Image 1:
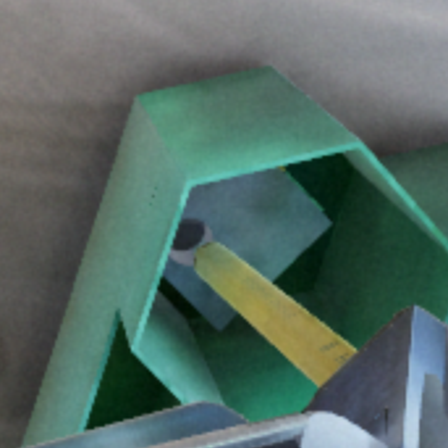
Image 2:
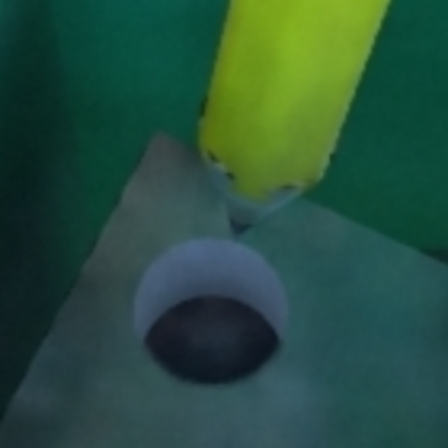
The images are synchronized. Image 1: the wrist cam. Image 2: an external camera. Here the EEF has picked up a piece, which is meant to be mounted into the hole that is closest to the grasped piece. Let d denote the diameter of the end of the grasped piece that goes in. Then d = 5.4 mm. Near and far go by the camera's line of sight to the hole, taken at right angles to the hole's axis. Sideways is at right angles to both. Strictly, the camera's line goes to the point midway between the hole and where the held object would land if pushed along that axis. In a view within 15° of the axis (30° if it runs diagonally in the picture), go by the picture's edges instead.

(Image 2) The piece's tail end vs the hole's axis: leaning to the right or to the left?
right

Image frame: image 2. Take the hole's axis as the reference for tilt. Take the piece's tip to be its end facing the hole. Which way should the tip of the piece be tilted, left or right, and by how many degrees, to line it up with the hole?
Right, 6 degrees

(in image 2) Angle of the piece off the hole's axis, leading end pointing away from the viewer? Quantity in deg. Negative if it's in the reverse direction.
1

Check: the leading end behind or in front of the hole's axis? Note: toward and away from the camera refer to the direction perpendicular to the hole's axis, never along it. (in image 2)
behind

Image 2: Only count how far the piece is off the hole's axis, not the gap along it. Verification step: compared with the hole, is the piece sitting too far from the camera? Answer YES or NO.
YES

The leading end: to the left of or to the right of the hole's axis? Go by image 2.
right

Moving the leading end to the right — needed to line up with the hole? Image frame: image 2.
no

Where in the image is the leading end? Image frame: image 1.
(197, 248)

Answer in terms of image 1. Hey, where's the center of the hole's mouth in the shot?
(189, 241)

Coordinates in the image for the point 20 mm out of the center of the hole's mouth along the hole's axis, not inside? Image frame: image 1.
(203, 266)

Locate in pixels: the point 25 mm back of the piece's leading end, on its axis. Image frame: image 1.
(222, 269)

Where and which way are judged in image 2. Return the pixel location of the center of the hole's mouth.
(210, 310)

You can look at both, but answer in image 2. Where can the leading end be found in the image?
(237, 231)

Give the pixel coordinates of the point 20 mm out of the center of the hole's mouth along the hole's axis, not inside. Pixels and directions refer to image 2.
(208, 200)

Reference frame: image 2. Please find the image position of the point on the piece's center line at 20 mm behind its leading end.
(276, 106)

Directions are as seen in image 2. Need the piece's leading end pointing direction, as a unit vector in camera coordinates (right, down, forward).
[-0.10, 0.27, 0.96]

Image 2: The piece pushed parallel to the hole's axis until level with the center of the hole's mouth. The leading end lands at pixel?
(236, 298)

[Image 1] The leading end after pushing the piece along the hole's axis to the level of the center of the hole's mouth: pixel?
(188, 232)

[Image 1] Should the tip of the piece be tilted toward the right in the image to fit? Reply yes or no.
yes

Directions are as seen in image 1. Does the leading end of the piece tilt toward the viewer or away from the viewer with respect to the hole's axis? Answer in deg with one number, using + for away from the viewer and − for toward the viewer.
3

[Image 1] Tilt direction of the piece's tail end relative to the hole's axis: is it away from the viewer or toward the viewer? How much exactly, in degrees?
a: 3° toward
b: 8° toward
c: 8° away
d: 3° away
a

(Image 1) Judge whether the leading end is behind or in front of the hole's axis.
in front

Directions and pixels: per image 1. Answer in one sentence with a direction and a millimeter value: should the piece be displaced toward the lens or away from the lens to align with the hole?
It should be displaced 1.7 mm away from the lens.
